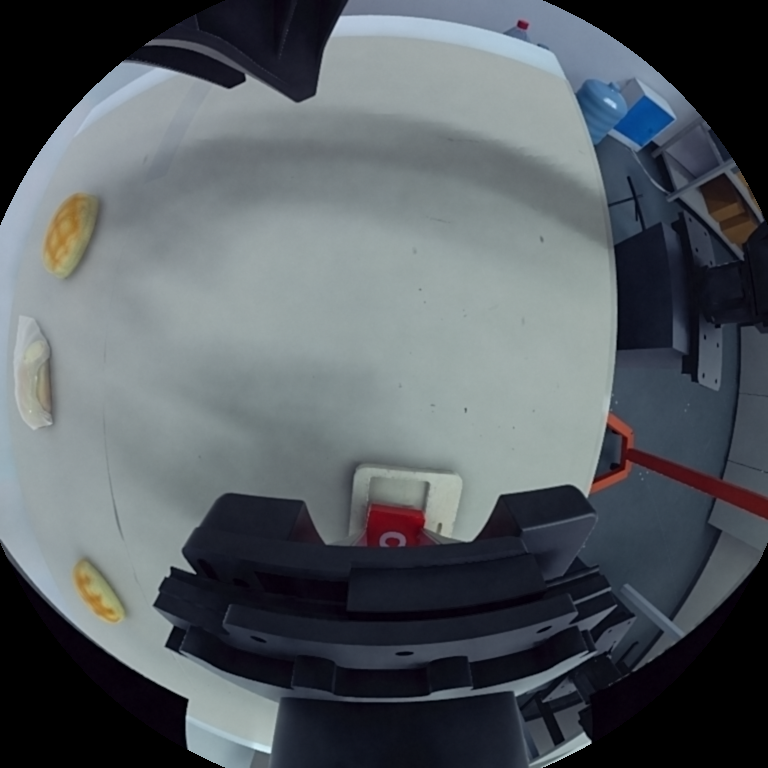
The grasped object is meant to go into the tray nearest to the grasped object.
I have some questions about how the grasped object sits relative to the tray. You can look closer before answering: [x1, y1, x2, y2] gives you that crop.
[320, 430, 520, 630]
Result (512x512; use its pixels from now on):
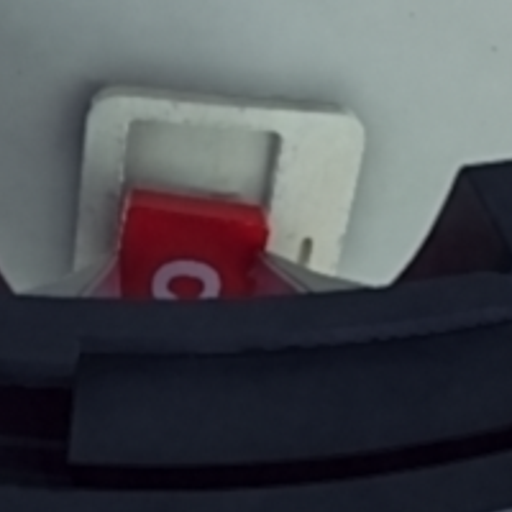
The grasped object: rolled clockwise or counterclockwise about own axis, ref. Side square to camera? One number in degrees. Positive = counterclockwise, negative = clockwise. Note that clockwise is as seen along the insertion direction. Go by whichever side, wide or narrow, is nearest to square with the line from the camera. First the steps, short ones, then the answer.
Across its leading end, its midline runs from (118, 244) to (253, 262)
Square to the camera, that would run from (117, 256) to (254, 250)
So it's rolled about 12° clockwise
Answer: -12
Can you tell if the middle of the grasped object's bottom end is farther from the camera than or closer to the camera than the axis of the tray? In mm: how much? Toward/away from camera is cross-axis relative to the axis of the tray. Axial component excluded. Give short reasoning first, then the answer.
Leading end at (186, 254), tray at (187, 258)
Gap along the axis ≈ 0.6 mm
Pushed straight in, it lands at (186, 253)
Its miss has a component of 5.3 px closer to the camera
Scale that way ≈ 3.51 px/mm
Offset = 5.3 / 3.51 = 1.5 mm
Answer: 1.5 mm closer
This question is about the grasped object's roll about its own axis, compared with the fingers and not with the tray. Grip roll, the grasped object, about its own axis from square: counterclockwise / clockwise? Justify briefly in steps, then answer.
Across its leading end, its midline runs from (118, 244) to (253, 262)
Square in the fingers, that would run from (117, 254) to (254, 252)
So it's rolled about 11° clockwise
Answer: Clockwise
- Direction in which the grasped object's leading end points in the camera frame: [0.01, -0.05, 1.00]
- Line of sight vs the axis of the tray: 33°
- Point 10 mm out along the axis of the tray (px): (188, 282)
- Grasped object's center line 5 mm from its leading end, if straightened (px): (186, 266)
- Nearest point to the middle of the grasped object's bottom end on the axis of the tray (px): (187, 260)
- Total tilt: 0°
